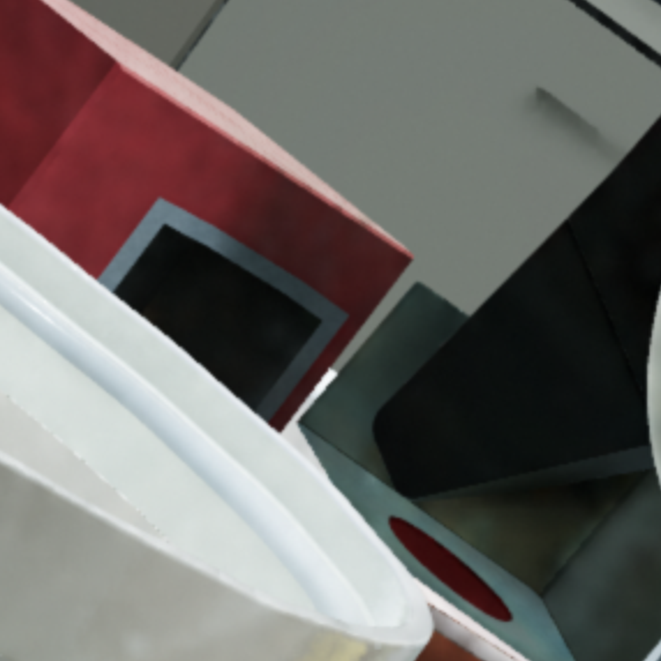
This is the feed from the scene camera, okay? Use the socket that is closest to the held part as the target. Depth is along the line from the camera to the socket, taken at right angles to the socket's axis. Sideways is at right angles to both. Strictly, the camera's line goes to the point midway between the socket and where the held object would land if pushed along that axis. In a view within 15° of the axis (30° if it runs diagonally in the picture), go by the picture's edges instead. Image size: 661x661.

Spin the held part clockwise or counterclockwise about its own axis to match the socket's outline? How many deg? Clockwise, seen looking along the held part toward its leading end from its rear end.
14° counterclockwise
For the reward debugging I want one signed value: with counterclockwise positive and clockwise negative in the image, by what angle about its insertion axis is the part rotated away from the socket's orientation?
-14°
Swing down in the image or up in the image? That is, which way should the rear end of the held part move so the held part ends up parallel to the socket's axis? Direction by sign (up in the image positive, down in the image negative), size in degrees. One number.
-4
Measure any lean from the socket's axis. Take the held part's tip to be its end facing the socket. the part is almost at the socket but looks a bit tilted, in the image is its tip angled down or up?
its tip is angled down.
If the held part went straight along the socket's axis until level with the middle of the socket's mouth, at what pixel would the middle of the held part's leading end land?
(218, 271)
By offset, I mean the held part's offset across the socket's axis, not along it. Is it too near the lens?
Yes
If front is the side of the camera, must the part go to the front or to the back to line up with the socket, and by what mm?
To the back, 5.7 mm.
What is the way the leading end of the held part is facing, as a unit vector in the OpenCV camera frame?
[-0.71, -0.54, 0.46]
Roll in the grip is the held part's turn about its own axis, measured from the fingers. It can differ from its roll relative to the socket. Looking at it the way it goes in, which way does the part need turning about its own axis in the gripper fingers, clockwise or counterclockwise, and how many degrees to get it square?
14° counterclockwise
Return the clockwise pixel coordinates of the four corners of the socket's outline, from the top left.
(166, 220), (324, 318), (208, 472), (44, 382)
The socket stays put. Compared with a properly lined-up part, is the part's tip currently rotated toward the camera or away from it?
The tip is rotated 7° toward the camera.
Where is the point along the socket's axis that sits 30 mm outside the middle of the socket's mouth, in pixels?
(350, 486)
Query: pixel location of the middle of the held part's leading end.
(390, 413)
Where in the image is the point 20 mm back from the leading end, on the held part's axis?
(519, 505)
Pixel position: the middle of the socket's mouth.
(187, 349)
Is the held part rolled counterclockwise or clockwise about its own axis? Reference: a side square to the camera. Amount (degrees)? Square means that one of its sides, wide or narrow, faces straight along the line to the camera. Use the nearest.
11° clockwise
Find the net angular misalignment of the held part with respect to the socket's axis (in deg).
8
